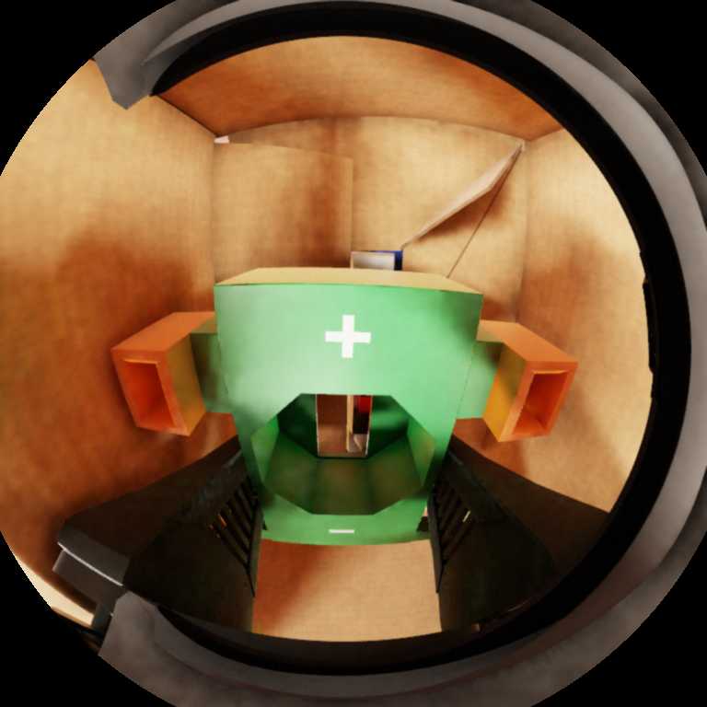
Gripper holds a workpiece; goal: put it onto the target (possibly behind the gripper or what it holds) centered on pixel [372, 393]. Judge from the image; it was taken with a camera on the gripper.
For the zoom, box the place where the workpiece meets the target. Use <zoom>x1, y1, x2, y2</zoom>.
<zoom>170, 210, 530, 570</zoom>
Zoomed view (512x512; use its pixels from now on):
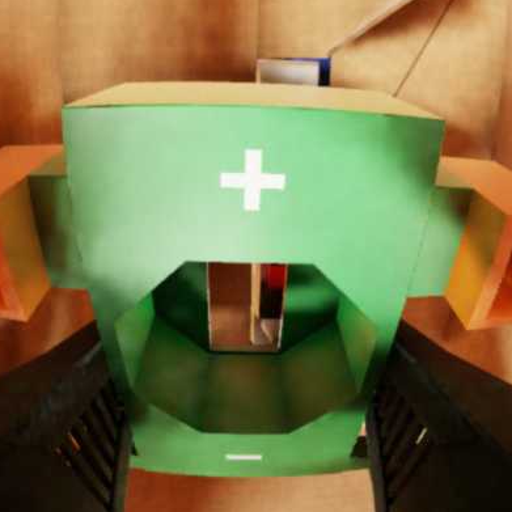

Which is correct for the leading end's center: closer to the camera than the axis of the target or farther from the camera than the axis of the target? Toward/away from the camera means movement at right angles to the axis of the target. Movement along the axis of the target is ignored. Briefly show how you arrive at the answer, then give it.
Leading end at (246, 278), target at (286, 260)
Gap along the axis ≈ 3.4 mm
Pushed straight on, it lands at (246, 271)
Its miss has a component of 7.9 px farther from the camera
Scale that way ≈ 3.13 px/mm
Offset = 7.9 / 3.13 = 2.5 mm
Answer: farther

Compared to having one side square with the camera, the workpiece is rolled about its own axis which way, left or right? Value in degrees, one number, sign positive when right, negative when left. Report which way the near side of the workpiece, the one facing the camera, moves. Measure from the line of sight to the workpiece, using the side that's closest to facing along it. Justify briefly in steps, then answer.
Across its leading end, its midline runs from (139, 273) to (353, 278)
Square to the camera, that would run from (139, 275) to (353, 277)
So it's rolled about 1° right
Answer: +1

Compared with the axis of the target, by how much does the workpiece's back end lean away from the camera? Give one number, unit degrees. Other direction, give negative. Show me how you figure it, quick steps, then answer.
Leading end at (246, 278)
30 mm back along its center line: (246, 360)
If it were straight, that would be at (245, 359)
The difference has a component of 1.5 px farther from the camera
At about 3.4 px/mm, that's 1.5 / 3.4 = 0.4 mm
Its back end leans asin(0.4 / 30) = 1° that way, so its leading end points closer to the camera
Answer: +1
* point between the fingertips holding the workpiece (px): (245, 330)
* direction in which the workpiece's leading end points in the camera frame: [-0.03, -0.40, 0.92]
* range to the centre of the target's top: 10.5 cm
